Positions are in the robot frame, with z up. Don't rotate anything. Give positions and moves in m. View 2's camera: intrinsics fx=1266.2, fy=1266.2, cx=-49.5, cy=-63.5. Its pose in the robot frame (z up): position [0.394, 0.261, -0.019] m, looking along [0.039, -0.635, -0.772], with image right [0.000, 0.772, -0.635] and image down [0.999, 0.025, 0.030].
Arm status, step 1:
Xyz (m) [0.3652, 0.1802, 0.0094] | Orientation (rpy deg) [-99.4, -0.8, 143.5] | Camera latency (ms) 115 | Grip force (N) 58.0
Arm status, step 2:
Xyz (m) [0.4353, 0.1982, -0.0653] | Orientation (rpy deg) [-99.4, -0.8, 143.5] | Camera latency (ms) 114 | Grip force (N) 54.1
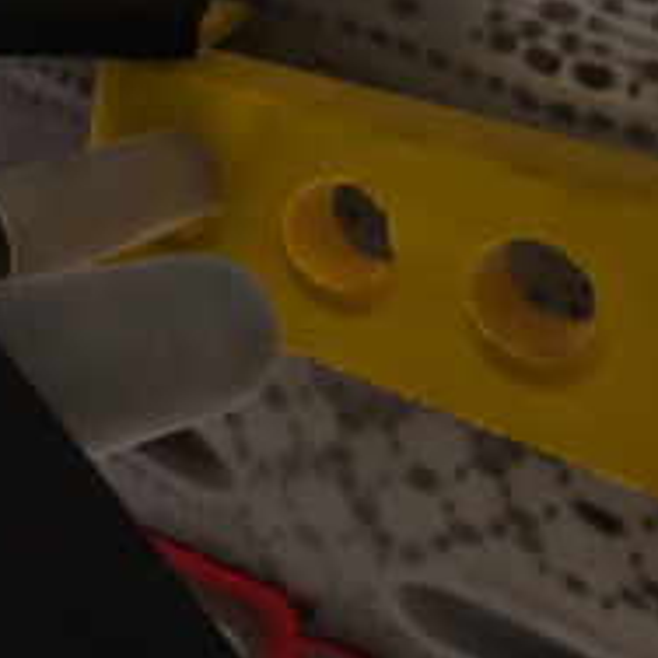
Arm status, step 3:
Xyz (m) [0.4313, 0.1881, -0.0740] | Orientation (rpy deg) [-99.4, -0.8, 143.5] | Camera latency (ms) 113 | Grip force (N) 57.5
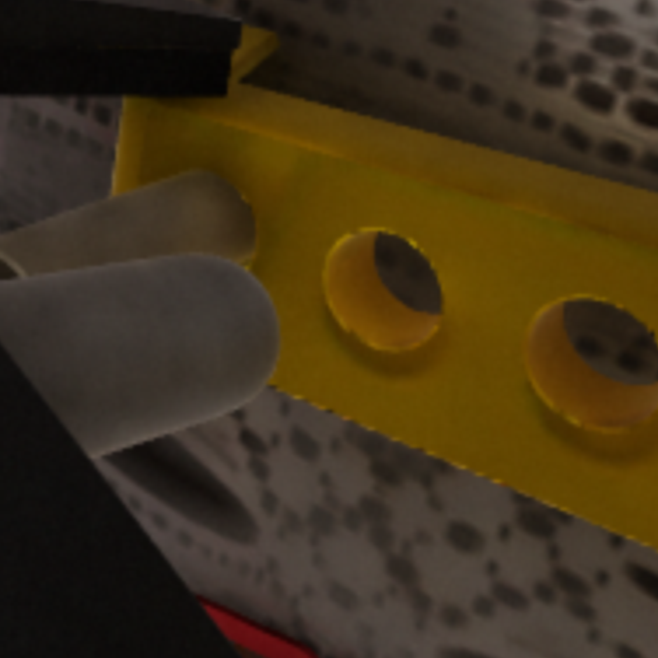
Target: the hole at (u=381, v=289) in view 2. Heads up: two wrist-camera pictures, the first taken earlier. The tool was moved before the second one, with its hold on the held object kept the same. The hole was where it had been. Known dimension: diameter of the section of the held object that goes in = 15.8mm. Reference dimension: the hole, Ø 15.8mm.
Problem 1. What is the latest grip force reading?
57.5 N
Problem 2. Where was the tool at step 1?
[0.3652, 0.1802, 0.0094]
